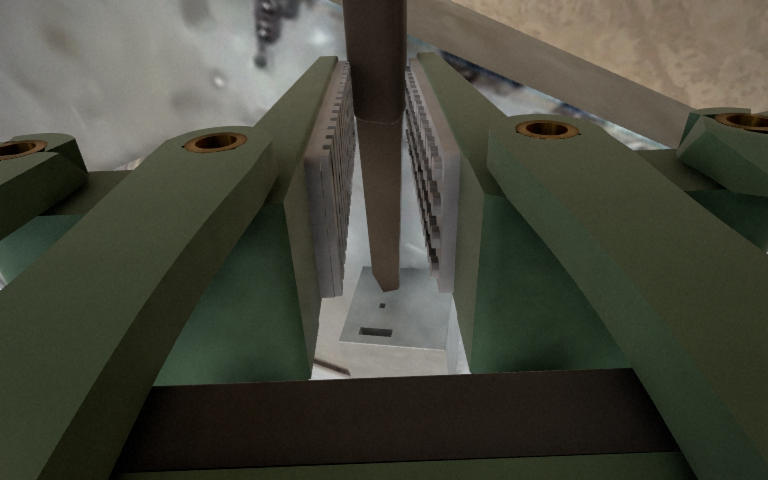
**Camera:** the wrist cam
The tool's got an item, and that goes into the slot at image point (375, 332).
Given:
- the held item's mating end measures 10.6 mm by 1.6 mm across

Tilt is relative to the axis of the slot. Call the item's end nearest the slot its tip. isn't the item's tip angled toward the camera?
no
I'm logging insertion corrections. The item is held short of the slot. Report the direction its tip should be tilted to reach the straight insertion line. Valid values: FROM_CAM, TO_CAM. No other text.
TO_CAM
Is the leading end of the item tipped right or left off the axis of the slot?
left
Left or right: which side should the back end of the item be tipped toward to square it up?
Left
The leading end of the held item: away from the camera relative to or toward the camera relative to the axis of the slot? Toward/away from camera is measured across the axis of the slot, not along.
away
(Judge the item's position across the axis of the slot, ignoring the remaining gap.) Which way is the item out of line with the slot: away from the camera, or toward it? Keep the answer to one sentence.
It is out of line away from the camera.
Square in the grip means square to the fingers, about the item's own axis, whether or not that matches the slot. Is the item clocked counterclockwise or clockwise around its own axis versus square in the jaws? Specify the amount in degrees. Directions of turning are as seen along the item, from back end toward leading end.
clockwise, 18.5°
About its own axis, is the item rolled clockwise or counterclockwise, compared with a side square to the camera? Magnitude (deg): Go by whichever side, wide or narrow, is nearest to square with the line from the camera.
clockwise, 18.6°
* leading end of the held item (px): [386, 291]
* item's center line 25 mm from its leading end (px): [384, 247]
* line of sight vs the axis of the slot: 38.0°
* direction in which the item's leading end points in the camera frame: [0.03, 0.69, 0.72]
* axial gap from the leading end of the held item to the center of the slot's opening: 3 mm
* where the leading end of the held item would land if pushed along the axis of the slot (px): [387, 295]
